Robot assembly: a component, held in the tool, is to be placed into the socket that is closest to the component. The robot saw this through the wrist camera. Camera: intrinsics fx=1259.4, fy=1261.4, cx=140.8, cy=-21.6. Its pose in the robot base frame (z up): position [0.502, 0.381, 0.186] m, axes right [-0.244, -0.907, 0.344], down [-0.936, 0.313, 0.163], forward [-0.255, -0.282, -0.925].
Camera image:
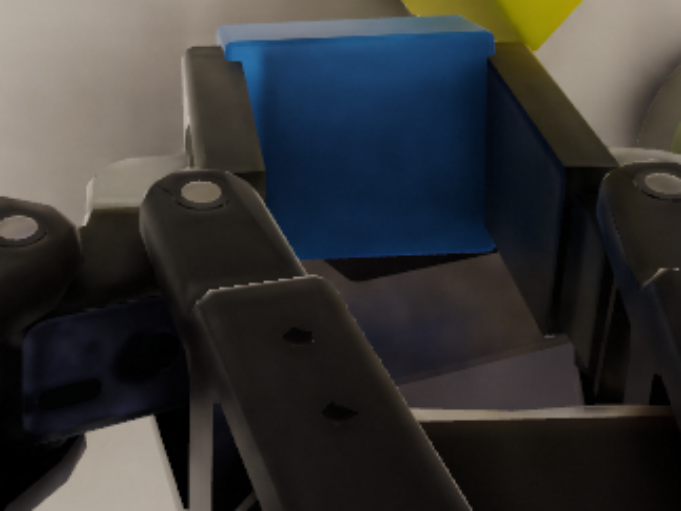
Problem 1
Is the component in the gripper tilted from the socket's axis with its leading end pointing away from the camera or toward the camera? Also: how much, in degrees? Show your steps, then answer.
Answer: If it were straight, the component would be seen about 67° from end-on
It's seen about 72° from end-on
Its rear end leans 72 - 67 = 5° away from the camera, so its leading end points toward the camera
Answer: Toward, 5°
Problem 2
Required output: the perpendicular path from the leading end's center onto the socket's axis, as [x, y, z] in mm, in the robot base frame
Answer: [-4.6, -21.7, -15.5]
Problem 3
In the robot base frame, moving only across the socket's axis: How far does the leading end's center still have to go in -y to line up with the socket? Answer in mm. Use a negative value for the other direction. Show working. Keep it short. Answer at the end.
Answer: Move right ≈ 11.0 mm, along [-0.18, -0.84, 0.52]
Move away from the camera ≈ 24.8 mm, along [-0.11, -0.50, -0.86]
y: 11.0 × -0.84 + 24.8 × -0.5 = -21.6 mm
Answer: 21.6
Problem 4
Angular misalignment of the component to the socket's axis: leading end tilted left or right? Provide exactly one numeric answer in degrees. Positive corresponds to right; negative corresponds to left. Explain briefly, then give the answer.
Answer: Leading end at (353, 240)
20 mm back along its center line: (350, 96)
If it were straight, that would be at (351, 99)
The difference has a component of 1.3 px left
At about 7.52 px/mm, that's 1.3 / 7.52 = 0.2 mm
Its rear end leans asin(0.2 / 20) = 1° that way, so its leading end points right
Answer: 1
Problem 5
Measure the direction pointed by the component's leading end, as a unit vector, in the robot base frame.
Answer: [-0.97, 0.24, 0.07]
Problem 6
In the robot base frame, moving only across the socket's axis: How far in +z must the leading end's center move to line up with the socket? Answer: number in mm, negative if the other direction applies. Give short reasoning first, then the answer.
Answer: Move right ≈ 11.0 mm, along [-0.18, -0.84, 0.52]
Move away from the camera ≈ 24.8 mm, along [-0.11, -0.50, -0.86]
z: 11.0 × 0.52 + 24.8 × -0.86 = -15.6 mm
Answer: -15.6
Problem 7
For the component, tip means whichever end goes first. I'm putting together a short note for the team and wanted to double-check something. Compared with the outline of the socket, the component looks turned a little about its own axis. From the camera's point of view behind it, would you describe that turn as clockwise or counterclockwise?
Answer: Clockwise
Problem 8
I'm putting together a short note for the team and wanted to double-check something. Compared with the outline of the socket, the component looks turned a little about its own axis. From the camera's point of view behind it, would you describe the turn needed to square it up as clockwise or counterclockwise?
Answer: Counterclockwise
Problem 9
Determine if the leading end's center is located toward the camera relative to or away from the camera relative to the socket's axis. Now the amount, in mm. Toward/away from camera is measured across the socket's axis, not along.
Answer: Toward, 24.8 mm
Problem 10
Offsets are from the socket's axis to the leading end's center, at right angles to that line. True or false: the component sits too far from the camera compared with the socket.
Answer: False
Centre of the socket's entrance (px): (430, 236)
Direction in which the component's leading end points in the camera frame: [0.04, 0.99, 0.12]
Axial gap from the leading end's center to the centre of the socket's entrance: 9.4 mm
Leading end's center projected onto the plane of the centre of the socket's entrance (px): (354, 304)
